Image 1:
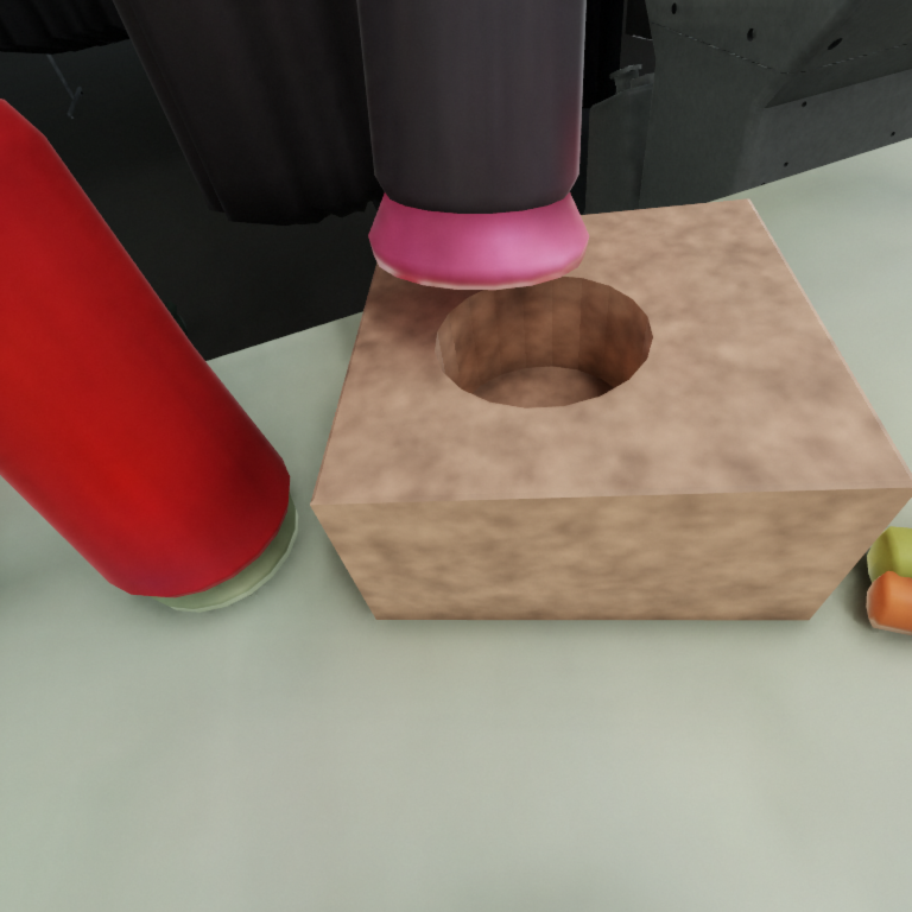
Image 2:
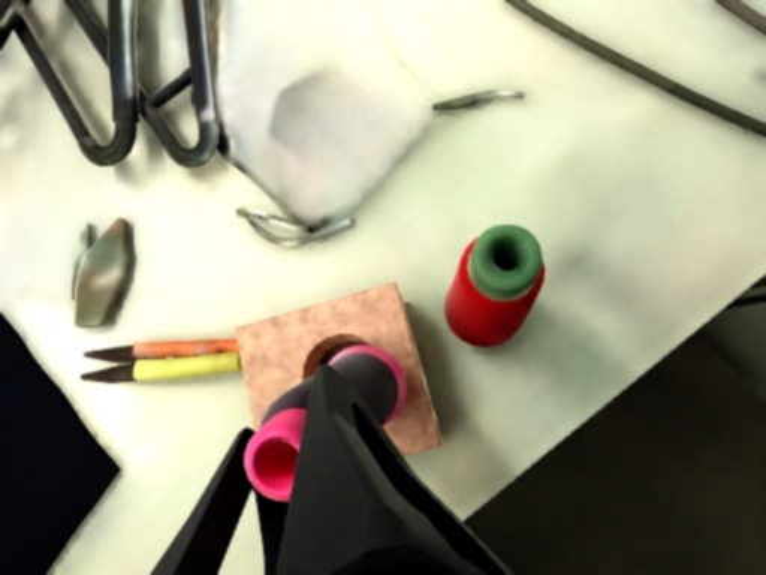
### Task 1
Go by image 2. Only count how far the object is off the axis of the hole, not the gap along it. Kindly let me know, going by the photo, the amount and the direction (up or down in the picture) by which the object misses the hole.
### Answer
Down, 7.0 mm

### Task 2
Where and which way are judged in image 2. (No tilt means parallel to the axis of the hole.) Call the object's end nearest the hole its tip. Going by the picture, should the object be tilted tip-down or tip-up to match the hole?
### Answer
tip-down

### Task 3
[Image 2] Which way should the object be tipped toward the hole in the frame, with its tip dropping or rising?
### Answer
dropping

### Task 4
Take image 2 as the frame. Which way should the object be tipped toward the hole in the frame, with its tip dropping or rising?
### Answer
dropping

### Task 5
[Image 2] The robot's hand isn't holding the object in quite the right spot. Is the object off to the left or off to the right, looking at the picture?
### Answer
It's off to the right.

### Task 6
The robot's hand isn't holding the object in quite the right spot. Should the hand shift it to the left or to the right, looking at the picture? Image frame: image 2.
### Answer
It should shift it to the left.

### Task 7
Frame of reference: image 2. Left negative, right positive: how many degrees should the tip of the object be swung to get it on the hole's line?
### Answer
-2.9°

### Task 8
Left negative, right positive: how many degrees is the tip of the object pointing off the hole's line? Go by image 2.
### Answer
2.9°
